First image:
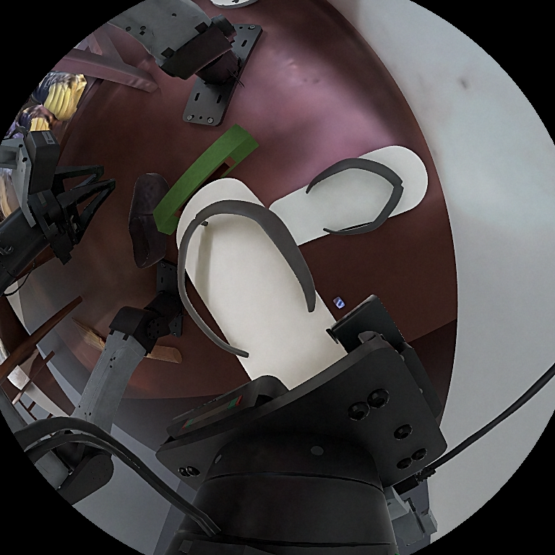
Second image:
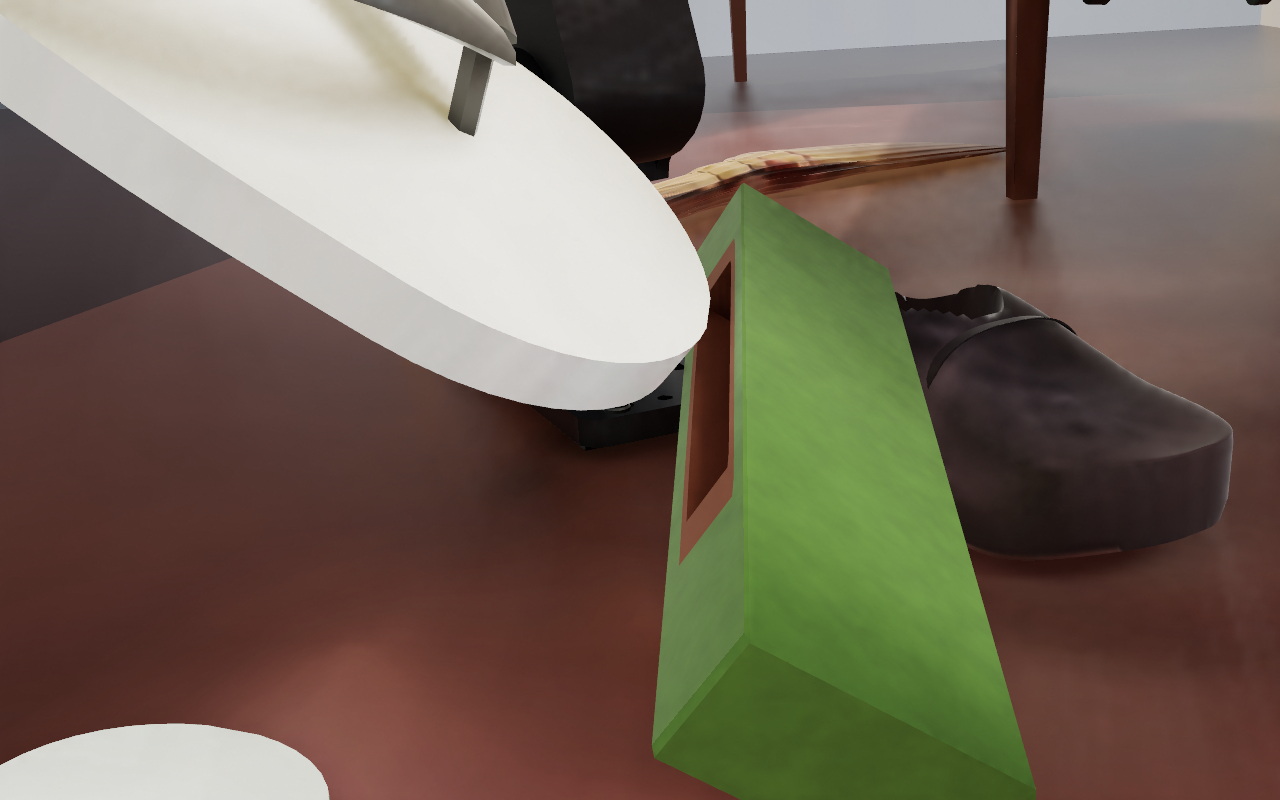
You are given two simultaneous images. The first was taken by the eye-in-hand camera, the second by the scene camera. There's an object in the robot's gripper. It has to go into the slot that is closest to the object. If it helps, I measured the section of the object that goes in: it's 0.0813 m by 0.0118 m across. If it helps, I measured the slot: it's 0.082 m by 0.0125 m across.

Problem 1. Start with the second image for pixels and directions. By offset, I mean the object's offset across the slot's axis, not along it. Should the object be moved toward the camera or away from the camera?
toward the camera
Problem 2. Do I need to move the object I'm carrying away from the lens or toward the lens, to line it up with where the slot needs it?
I need to move it toward the lens.
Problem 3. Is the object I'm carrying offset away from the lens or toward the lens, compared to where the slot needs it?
It's offset away from the lens.
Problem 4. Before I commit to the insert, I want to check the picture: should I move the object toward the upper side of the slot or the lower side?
Move it toward the lower side in the picture.
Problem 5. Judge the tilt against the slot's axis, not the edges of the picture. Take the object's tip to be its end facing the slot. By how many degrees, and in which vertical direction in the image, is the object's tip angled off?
3° down
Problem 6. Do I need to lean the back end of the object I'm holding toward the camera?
No.
